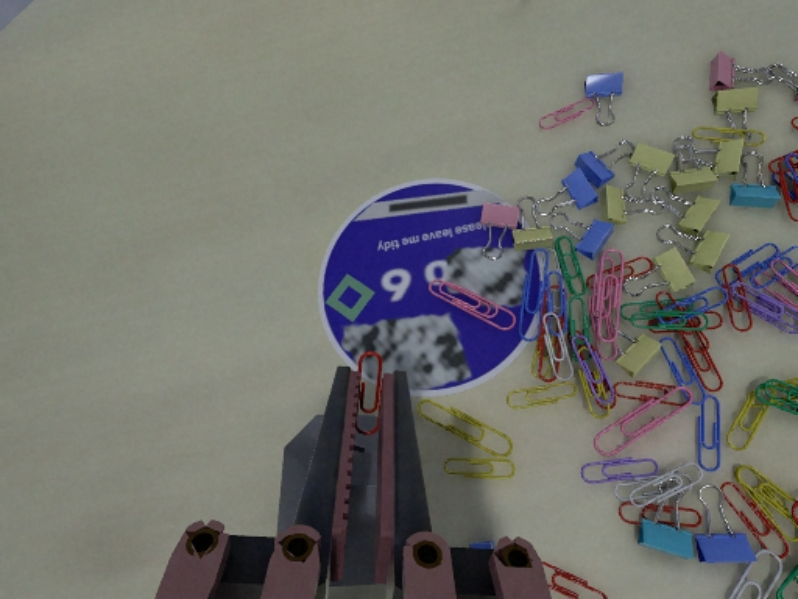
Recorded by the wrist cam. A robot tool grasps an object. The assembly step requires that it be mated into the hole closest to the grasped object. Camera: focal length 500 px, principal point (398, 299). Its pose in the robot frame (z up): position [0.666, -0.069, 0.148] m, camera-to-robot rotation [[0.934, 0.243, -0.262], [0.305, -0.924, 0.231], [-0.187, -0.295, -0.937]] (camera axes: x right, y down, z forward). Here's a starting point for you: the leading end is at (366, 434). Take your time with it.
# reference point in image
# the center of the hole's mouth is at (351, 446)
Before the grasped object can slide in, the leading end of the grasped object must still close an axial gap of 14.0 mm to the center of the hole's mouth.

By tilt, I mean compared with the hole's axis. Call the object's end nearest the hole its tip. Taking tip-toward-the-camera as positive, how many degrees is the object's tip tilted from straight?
-8.3 degrees
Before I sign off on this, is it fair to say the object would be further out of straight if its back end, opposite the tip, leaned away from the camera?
No
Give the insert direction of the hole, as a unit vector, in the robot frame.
[0.00, -0.83, -0.56]
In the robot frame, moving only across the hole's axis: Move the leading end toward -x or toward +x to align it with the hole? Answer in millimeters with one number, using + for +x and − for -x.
-8.0
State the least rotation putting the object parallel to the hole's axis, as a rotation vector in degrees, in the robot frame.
[-9, 0, 0]
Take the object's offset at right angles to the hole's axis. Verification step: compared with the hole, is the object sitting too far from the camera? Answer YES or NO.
NO
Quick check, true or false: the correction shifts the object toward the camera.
False
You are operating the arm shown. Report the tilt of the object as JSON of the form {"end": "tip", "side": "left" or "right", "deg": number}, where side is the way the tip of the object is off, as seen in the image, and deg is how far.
{"end": "tip", "side": "right", "deg": 2.7}
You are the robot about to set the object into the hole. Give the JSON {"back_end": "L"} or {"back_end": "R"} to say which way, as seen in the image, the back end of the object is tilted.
{"back_end": "L"}
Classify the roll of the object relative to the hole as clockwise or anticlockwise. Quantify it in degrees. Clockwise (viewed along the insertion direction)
22.9 deg anticlockwise
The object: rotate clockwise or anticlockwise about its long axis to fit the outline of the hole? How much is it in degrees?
22.9 deg clockwise
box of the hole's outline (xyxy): [337, 440, 365, 452]
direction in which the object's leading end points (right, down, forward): [-0.10, 0.88, 0.46]
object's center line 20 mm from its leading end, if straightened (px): (374, 382)
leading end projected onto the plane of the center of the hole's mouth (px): (361, 468)
